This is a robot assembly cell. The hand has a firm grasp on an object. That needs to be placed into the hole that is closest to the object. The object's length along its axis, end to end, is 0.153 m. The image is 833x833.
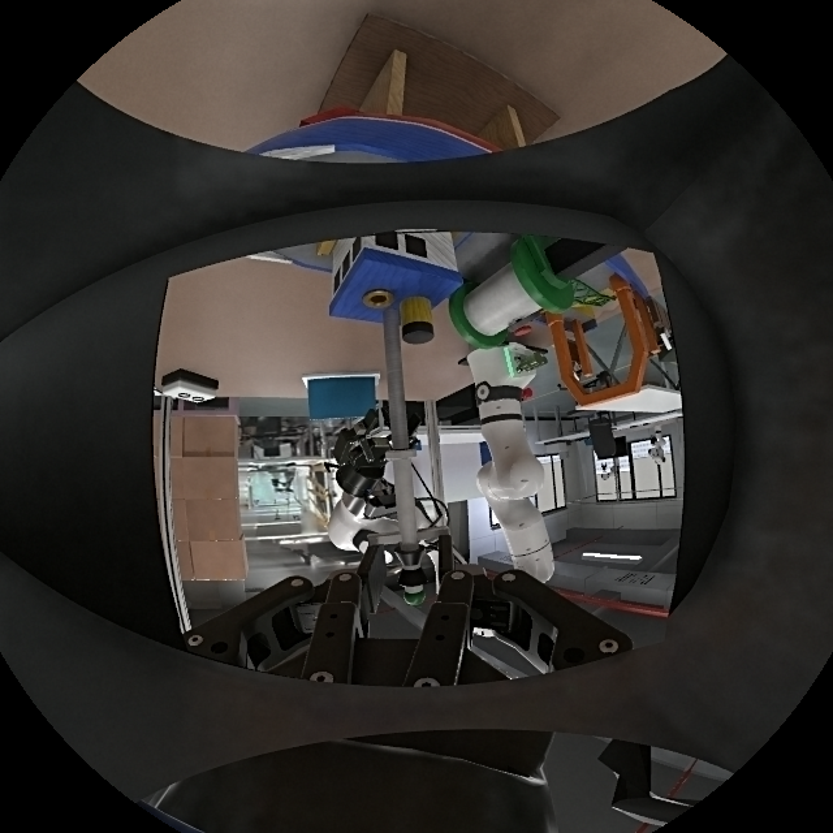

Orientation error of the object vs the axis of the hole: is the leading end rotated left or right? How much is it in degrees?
0°

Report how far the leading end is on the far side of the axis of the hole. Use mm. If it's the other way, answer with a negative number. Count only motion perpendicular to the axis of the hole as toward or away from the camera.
0

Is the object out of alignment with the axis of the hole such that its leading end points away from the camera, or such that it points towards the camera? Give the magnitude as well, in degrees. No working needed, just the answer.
Towards, 6°

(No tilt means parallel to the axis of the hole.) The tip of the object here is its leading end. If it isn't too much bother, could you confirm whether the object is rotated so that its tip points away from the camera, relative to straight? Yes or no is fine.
No

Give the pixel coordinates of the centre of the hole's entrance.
(378, 300)

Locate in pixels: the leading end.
(390, 308)

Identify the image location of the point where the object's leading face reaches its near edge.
(390, 305)

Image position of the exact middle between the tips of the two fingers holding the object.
(412, 553)

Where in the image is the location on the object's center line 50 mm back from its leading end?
(397, 404)

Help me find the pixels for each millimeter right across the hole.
1.9

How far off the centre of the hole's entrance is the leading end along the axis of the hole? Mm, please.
5 mm

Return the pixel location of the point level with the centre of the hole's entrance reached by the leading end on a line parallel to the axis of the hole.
(389, 300)
